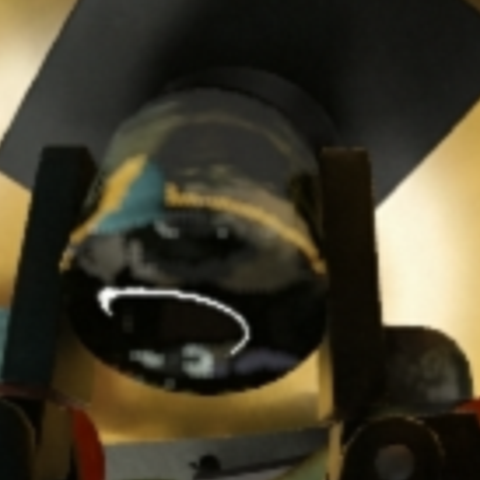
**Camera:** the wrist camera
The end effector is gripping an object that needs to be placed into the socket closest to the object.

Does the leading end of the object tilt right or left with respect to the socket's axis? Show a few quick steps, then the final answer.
Leading end at (211, 177)
30 mm back along its center line: (197, 301)
If it were straight, that would be at (182, 299)
The difference has a component of 15.4 px right
At about 7.35 px/mm, that's 15.4 / 7.35 = 2.1 mm
Its rear end leans asin(2.1 / 30) = 4° that way, so its leading end points left
Answer: Left
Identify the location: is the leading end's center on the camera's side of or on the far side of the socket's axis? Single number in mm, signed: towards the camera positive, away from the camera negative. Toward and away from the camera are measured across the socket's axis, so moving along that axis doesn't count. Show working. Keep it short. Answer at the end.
Leading end at (211, 177), socket at (235, 163)
Gap along the axis ≈ 4.8 mm
Pushed straight in, it lands at (215, 162)
Its miss has a component of 3.0 px away from the camera
Scale that way ≈ 4.63 px/mm
Offset = 3.0 / 4.63 = 0.6 mm
Answer: -0.6
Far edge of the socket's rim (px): (218, 242)
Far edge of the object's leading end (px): (196, 253)
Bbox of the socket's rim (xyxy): [131, 67, 342, 245]
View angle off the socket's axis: 34°
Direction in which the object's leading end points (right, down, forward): [0.05, -0.44, 0.90]
